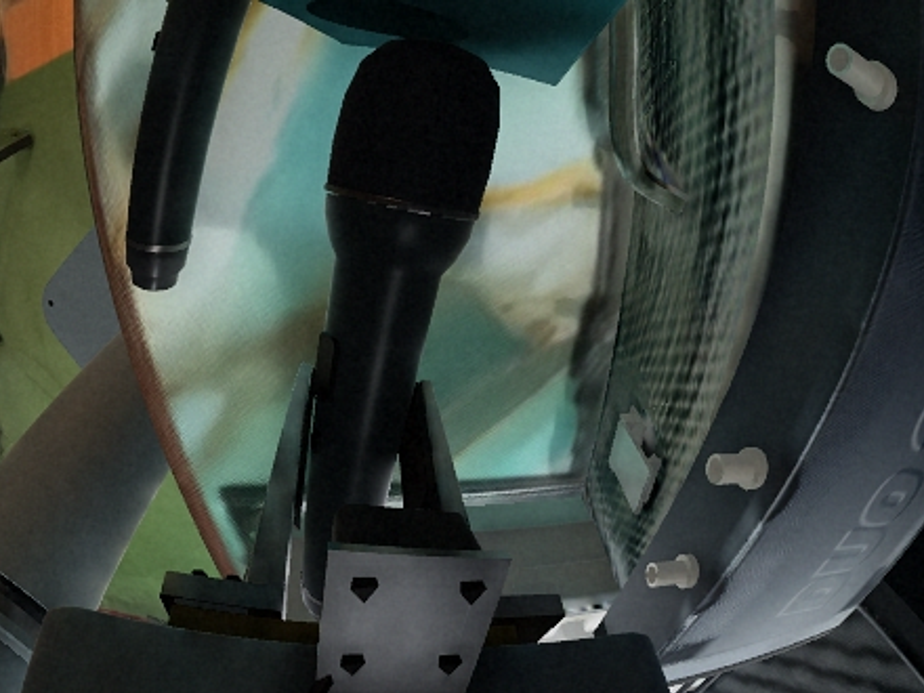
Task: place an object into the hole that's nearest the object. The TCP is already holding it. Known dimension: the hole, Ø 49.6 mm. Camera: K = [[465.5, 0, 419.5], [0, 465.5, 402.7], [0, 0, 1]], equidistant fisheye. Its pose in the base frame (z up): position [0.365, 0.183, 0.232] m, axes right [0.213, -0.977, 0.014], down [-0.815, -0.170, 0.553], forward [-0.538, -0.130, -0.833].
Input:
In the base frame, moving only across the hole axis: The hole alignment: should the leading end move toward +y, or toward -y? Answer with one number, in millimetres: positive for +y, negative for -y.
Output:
16.6
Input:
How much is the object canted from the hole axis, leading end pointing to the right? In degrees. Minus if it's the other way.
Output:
0.3
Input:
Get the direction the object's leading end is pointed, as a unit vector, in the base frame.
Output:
[1.00, 0.00, -0.08]
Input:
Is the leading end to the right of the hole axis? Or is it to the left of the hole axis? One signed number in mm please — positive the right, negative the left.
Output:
16.6
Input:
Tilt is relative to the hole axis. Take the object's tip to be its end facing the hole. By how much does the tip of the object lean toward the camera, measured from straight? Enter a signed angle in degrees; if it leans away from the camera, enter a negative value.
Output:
-4.6°
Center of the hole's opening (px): [387, 20]
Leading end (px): [437, 46]
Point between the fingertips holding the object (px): [360, 403]
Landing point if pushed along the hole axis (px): [441, 30]
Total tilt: 4.6°
